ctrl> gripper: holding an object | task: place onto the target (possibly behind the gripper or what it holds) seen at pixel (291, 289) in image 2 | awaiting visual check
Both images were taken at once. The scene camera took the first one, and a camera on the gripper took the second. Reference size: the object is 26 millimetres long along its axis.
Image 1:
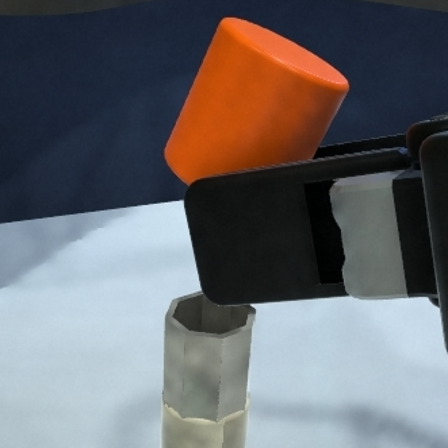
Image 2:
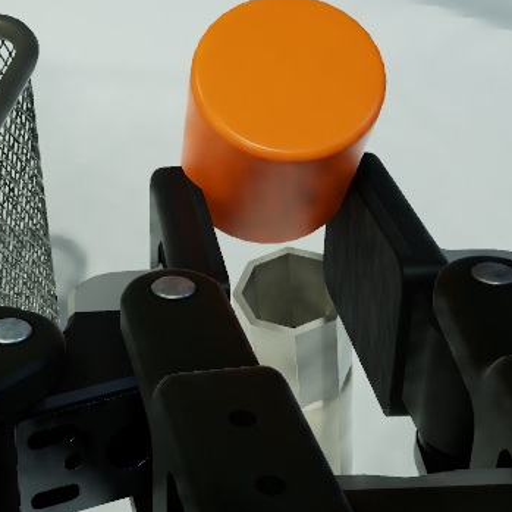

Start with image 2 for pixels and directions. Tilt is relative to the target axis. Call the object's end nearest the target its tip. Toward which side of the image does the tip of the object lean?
Left
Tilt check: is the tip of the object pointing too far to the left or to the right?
left
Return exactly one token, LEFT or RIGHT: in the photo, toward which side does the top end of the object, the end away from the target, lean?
RIGHT
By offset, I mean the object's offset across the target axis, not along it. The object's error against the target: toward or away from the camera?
Toward
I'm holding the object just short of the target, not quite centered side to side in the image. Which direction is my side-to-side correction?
Rightward.
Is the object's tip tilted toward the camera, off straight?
No.
